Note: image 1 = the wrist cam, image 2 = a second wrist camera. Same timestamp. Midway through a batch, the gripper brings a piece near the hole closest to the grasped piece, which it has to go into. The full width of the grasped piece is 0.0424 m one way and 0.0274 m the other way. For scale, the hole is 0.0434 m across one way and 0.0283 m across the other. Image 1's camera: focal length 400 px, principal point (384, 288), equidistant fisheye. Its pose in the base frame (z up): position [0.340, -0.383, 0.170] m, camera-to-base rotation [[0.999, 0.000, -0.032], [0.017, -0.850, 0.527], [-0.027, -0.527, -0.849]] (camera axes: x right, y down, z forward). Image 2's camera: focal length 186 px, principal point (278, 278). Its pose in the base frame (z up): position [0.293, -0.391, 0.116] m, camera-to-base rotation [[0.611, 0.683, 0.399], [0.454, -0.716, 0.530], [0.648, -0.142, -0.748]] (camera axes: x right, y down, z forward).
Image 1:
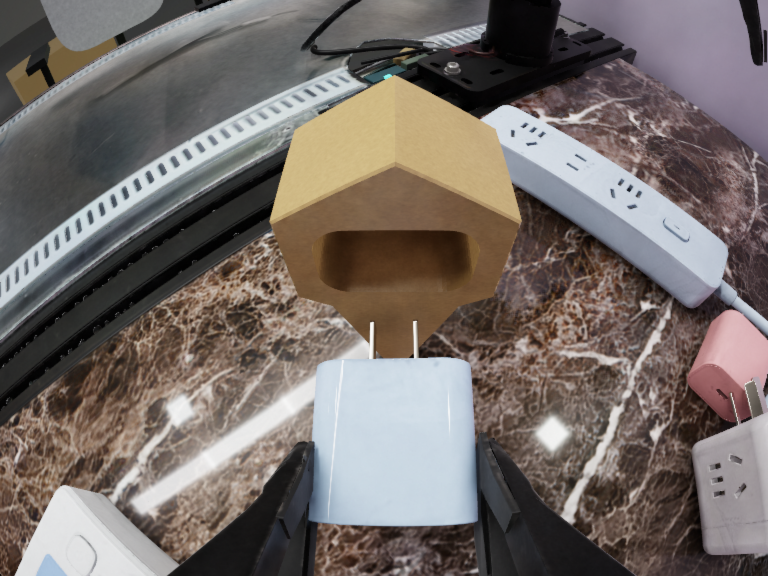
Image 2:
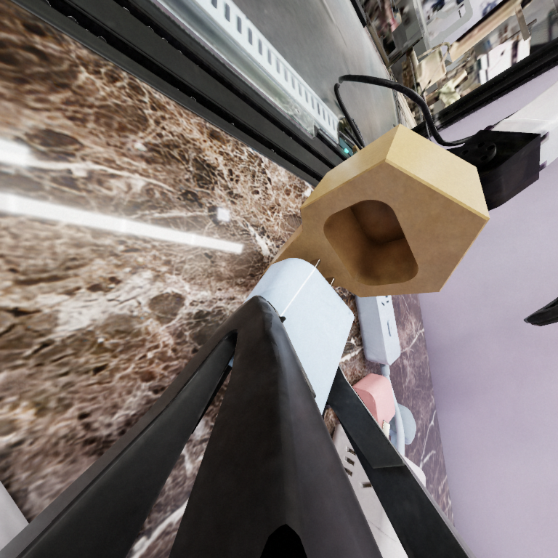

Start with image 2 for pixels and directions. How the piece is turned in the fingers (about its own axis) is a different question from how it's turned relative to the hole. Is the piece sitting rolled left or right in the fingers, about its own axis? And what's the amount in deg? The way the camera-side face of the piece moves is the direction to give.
left, 4°
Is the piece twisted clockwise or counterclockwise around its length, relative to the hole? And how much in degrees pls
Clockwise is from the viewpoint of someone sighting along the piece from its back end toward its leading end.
counterclockwise, 3°
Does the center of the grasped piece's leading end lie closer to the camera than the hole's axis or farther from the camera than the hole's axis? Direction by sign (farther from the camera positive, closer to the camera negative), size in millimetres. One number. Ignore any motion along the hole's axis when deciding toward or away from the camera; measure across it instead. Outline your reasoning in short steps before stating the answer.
Image 2: leading end at (323, 269), hole at (368, 250)
Image 1: leading end at (394, 323), hole at (395, 264)
Let g be the gap along the axis, d the offset away from image 2's camera, and s the offset to the right in image 2
s ≈ -15.4 mm
In image 2 it looks 13.3 mm out along the axis: 0.64 g + 0.76 d + 0.1 s = 13.3
In image 1 it looks -0.4 mm across the axis (right is positive): 0.74 d + 0.68 s = -0.4
Solving: g = 7.0 mm, d = 13.6 mm
Answer: 13.6
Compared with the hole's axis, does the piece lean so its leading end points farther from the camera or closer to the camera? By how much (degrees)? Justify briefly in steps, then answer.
If it were straight, the piece would be seen about 49° from end-on
It's seen about 51° from end-on
Its back end leans 51 - 49 = 2° farther from the camera, so its leading end points closer to the camera
Answer: closer, 2°
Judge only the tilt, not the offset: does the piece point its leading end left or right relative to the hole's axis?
right
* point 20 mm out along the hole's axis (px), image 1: (395, 332)
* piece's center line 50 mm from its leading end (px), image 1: (393, 494)
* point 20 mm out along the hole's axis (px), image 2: (358, 284)
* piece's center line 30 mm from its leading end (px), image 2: (297, 320)
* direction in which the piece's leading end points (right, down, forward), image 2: [0.48, -0.72, 0.50]
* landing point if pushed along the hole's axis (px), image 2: (327, 260)
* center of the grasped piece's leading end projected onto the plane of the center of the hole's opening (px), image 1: (394, 302)
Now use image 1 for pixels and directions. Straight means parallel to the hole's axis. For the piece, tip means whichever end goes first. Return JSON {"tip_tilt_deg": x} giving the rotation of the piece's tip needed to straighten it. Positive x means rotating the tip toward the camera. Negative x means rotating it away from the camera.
{"tip_tilt_deg": -2}
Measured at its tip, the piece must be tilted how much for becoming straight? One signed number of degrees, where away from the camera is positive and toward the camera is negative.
+2°
